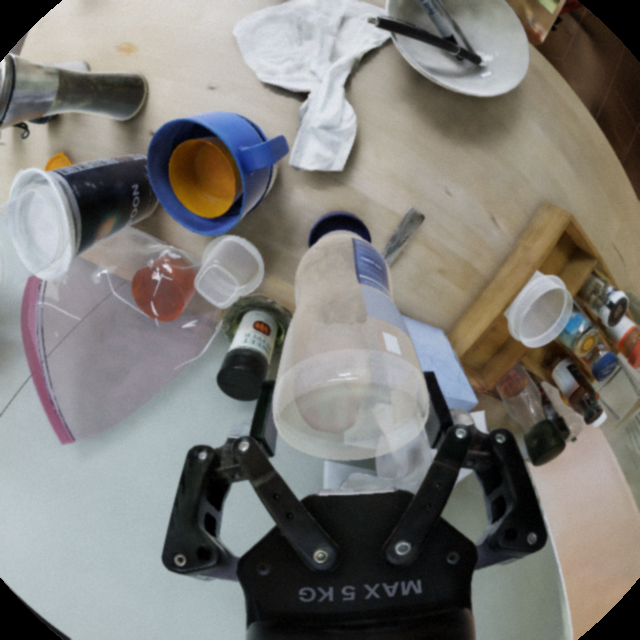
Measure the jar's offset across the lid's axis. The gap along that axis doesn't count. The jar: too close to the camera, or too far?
Too far

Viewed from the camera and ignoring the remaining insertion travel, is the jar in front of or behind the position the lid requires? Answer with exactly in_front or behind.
behind

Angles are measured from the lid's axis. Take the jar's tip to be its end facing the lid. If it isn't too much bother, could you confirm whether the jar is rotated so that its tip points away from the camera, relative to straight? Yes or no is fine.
No
